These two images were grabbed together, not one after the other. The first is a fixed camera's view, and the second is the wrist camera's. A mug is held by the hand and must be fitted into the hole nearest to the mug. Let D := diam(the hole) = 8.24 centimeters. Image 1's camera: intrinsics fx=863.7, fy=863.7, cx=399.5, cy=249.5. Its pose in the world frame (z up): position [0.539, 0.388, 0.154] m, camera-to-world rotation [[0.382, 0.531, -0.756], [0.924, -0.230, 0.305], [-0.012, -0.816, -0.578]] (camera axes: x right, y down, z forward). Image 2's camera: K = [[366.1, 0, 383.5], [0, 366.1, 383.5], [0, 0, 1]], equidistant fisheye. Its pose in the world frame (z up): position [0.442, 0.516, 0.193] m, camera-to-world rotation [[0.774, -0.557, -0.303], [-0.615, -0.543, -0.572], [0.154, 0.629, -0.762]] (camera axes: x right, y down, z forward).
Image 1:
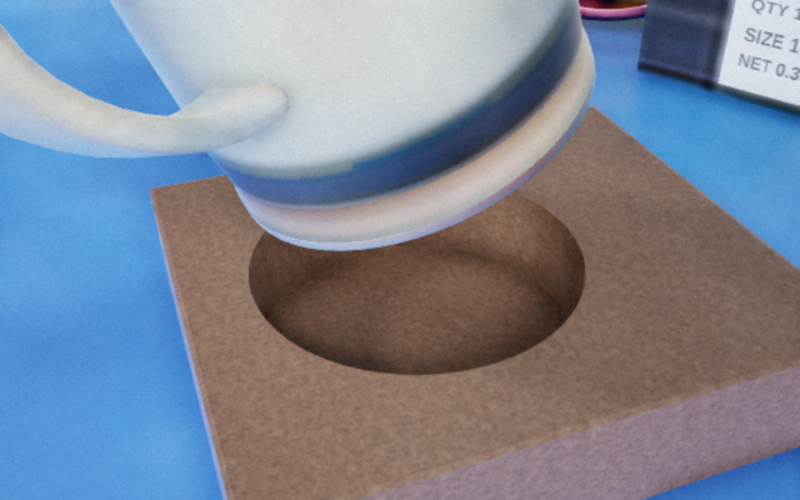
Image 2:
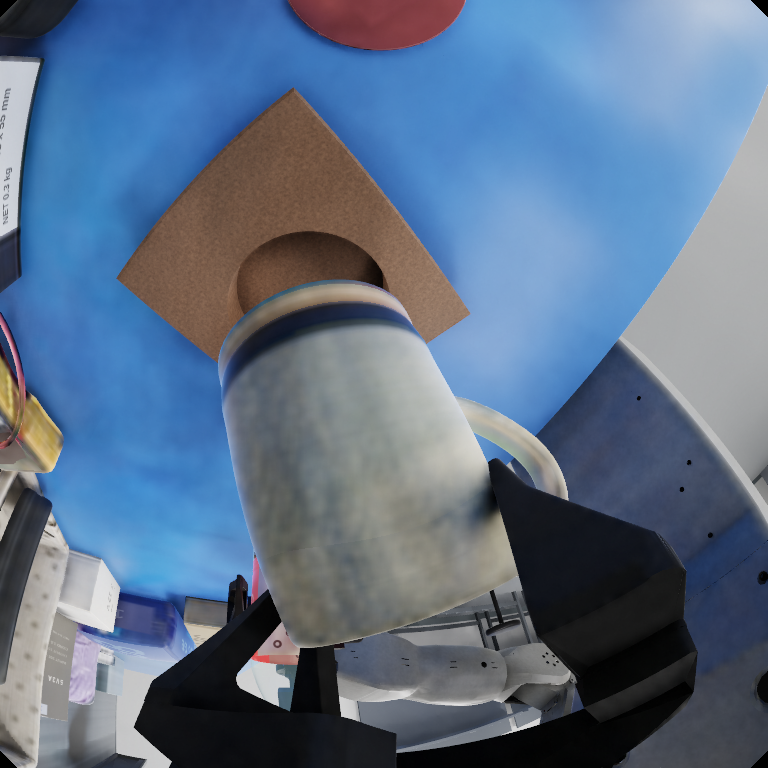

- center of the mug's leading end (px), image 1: (409, 116)
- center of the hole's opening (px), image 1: (416, 258)
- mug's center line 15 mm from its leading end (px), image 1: (384, 58)
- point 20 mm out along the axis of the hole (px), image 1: (416, 189)
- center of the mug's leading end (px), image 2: (317, 357)
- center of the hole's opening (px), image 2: (308, 311)
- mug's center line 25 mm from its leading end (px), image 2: (334, 409)
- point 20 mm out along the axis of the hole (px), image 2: (307, 331)
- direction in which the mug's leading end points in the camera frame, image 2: [-0.35, -0.80, 0.49]
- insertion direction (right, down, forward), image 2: [-0.15, -0.63, 0.76]
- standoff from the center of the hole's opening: 40.9 mm
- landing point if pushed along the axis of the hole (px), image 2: (316, 310)
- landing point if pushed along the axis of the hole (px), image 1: (410, 268)
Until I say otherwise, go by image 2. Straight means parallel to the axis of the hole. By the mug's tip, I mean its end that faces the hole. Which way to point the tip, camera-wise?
Away from the camera.
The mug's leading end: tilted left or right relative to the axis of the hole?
left
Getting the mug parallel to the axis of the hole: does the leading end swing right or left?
right
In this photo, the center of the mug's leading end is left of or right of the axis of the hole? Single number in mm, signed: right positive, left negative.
+4.1
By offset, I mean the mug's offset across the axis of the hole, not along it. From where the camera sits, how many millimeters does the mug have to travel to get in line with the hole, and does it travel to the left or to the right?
4.1 mm, to the left
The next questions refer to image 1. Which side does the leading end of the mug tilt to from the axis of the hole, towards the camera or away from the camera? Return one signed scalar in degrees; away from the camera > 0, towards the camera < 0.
+7
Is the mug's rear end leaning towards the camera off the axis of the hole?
yes
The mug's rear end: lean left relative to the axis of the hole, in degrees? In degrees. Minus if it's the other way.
+20
